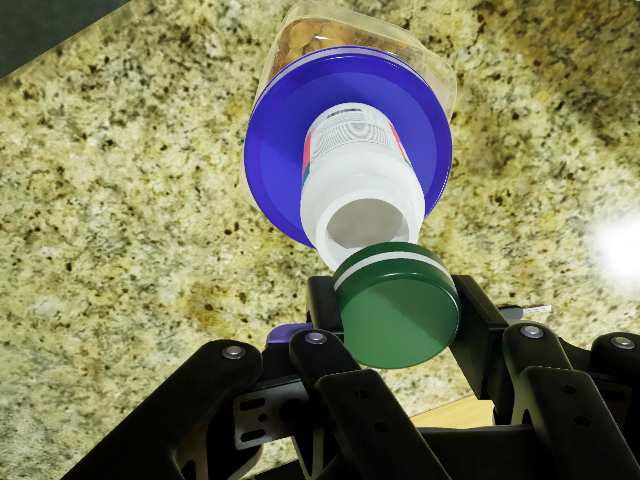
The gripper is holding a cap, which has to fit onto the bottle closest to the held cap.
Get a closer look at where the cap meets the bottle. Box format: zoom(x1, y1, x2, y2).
zoom(210, 110, 500, 400)
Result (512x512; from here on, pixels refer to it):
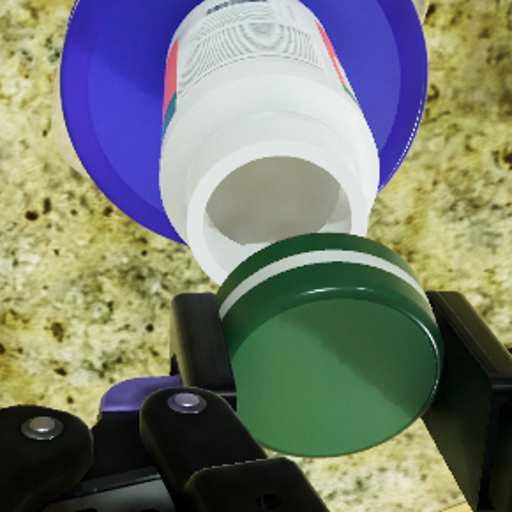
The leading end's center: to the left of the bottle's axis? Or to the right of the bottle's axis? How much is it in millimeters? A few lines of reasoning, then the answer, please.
Leading end at (316, 322), bottle at (277, 224)
Gap along the axis ≈ 36.1 mm
Pushed straight on, it lands at (296, 227)
Its miss has a component of 17.9 px right
Scale that way ≈ 4.82 px/mm
Offset = 17.9 / 4.82 = 3.7 mm
So: Right, 3.7 mm
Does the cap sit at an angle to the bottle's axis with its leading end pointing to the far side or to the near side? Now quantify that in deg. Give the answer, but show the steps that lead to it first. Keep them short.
If it were straight, the cap would be seen about 34° from end-on
It's seen about 41° from end-on
Its tail end leans 41 - 34 = 7° to the far side, so its leading end points to the near side
So: Near side, 7°
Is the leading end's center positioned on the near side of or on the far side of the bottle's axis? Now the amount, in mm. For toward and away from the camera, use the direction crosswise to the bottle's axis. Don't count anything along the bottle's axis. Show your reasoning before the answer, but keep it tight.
Leading end at (316, 322), bottle at (277, 224)
Gap along the axis ≈ 36.1 mm
Pushed straight on, it lands at (296, 227)
Its miss has a component of 6.7 px to the far side
Scale that way ≈ 4.24 px/mm
Offset = 6.7 / 4.24 = 1.6 mm
So: Far side, 1.6 mm
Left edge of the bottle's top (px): (188, 242)
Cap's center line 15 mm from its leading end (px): (330, 381)
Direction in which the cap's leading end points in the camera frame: [-0.04, -0.56, 0.83]
